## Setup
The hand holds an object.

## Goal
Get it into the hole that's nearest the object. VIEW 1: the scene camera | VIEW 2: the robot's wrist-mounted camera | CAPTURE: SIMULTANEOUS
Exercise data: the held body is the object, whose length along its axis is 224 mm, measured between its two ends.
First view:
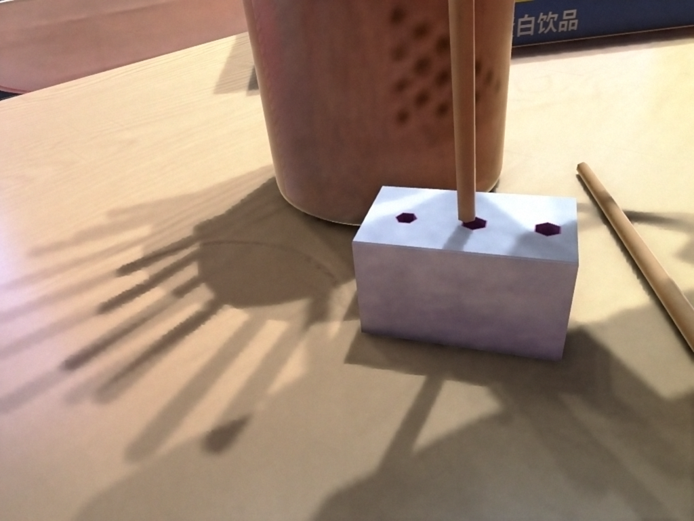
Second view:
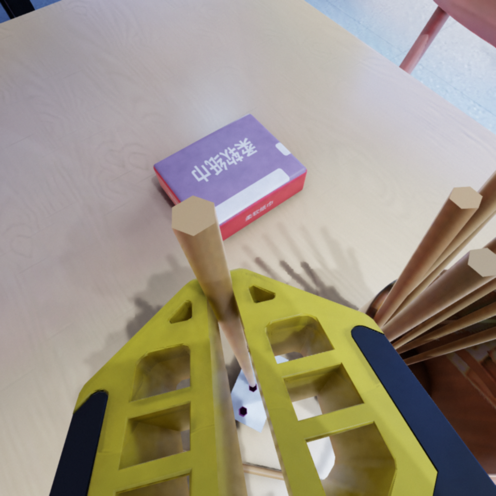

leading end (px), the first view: (466, 217)
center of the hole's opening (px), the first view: (474, 223)
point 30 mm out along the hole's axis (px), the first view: (479, 112)
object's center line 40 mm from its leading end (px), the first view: (463, 63)
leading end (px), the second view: (252, 384)
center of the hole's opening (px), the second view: (253, 387)
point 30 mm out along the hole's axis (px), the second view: (253, 385)
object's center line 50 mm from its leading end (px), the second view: (249, 374)
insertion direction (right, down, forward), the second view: [0.01, 0.42, 0.91]
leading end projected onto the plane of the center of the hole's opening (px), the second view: (252, 384)
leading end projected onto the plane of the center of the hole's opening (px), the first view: (466, 224)
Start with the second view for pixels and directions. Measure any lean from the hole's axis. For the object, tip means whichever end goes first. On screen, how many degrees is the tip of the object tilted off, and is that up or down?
4°, down
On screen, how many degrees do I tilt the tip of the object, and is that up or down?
4°, up
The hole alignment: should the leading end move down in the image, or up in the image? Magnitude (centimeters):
down, 0.21 cm
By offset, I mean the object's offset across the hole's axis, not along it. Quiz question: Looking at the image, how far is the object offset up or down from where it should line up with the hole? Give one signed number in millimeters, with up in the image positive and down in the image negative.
+2.1 mm
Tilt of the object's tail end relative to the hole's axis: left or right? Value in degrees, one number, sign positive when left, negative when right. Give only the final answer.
3
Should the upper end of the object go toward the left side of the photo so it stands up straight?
No
